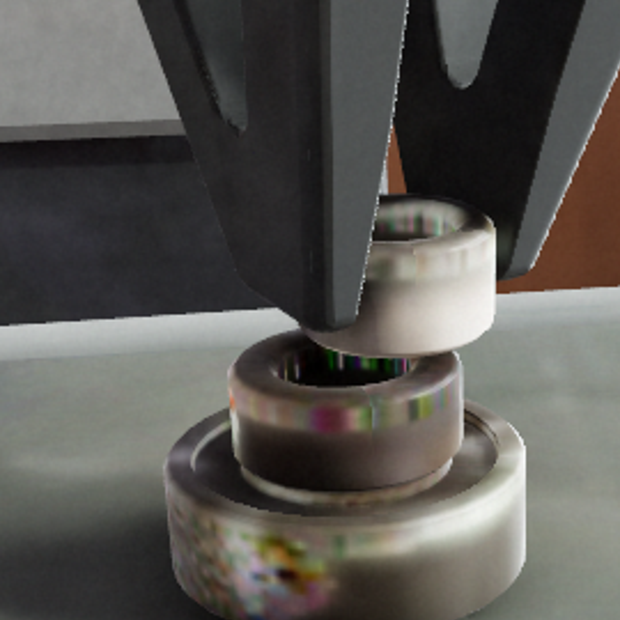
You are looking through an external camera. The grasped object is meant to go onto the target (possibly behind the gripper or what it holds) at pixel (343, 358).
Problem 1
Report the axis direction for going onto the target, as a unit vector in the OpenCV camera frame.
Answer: [0.05, 0.89, 0.46]

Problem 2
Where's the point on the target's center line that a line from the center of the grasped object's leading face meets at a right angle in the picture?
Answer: [342, 340]

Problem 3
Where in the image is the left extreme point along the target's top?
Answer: [225, 363]

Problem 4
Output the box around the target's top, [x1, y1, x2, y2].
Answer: [226, 319, 461, 402]

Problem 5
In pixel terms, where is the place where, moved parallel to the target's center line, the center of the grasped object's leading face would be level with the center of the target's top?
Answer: [395, 344]

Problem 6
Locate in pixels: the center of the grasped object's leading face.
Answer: [395, 326]

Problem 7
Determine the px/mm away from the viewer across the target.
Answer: 4.4

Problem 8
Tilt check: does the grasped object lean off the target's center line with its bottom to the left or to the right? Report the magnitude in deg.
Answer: left, 1°

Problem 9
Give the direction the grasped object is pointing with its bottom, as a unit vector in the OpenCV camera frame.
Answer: [0.03, 0.88, 0.48]

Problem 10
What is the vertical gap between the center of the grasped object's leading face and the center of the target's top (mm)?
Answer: 1.5 mm

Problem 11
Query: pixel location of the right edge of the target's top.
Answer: [461, 353]

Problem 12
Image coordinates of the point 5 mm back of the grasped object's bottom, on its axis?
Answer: [394, 267]

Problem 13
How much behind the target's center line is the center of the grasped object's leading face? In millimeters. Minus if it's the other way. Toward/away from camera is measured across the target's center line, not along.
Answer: 2.8
